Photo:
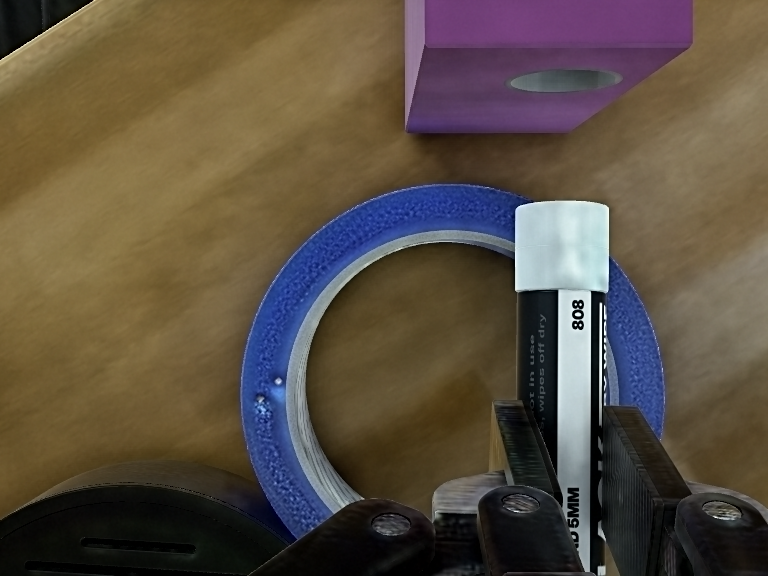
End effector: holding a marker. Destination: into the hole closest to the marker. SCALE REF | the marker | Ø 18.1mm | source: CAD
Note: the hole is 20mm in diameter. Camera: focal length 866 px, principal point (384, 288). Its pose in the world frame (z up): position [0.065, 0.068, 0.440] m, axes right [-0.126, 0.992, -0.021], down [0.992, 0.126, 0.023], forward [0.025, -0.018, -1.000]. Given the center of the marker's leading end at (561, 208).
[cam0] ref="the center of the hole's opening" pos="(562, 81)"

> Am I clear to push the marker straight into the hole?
Not yet. Swing the marker's tail end 6° further from the camera, pivoting on its leading end. Shift the marker 2.3 mm nearer to the camera. Then guide it straight in.
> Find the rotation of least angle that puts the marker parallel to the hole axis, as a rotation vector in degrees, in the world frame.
[-1, 5, 1]
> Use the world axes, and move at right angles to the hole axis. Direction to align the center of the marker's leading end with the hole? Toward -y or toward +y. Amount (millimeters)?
-y, 0.3 mm
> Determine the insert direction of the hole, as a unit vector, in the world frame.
[-0.99, -0.13, 0.00]
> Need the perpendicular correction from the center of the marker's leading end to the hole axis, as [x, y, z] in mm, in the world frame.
[0.0, -0.3, 2.3]
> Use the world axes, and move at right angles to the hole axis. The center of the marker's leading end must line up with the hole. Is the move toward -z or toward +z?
+z
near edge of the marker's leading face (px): (561, 200)
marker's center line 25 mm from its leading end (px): (561, 334)
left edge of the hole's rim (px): (510, 83)
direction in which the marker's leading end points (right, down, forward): [0.02, -1.00, 0.07]
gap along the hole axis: 24.5 mm
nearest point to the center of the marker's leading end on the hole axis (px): (562, 207)
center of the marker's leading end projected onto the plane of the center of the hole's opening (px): (561, 84)
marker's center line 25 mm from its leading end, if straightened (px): (561, 334)
